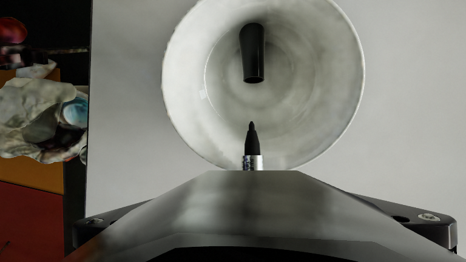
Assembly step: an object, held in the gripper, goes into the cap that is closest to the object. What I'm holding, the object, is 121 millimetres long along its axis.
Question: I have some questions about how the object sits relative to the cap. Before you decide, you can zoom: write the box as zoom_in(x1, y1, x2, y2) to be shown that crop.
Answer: zoom_in(190, 20, 320, 150)
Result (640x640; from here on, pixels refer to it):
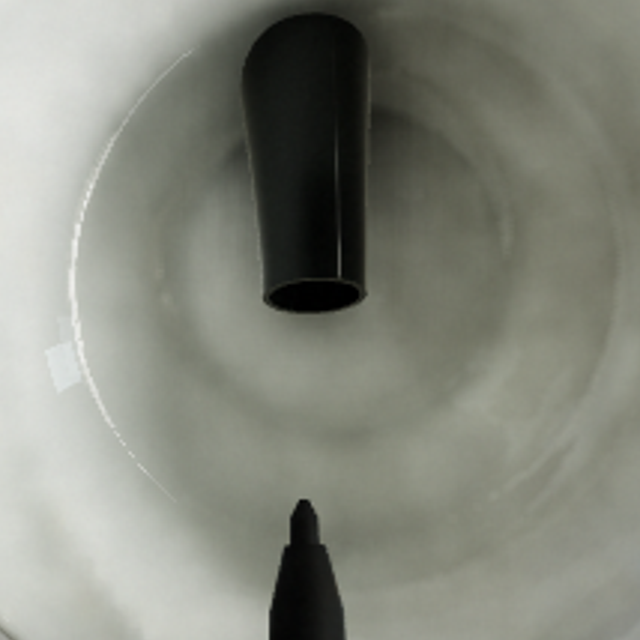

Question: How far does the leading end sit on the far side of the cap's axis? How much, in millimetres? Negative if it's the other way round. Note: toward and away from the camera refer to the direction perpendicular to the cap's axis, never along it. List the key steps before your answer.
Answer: Leading end at [303, 498], cap at [314, 296]
Gap along the axis ≈ 31.6 mm
Pushed straight in, it lands at [297, 282]
Its miss has a component of 15.4 px towards the camera
Scale that way ≈ 2.4 px/mm
Offset = 15.4 / 2.4 = 6.4 mm
So: -6.4

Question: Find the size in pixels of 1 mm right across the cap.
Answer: 6.8

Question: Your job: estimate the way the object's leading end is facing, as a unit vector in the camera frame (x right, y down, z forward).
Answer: [-0.02, -0.99, 0.14]

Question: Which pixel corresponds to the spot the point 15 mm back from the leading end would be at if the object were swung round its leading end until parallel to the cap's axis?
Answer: [306, 605]
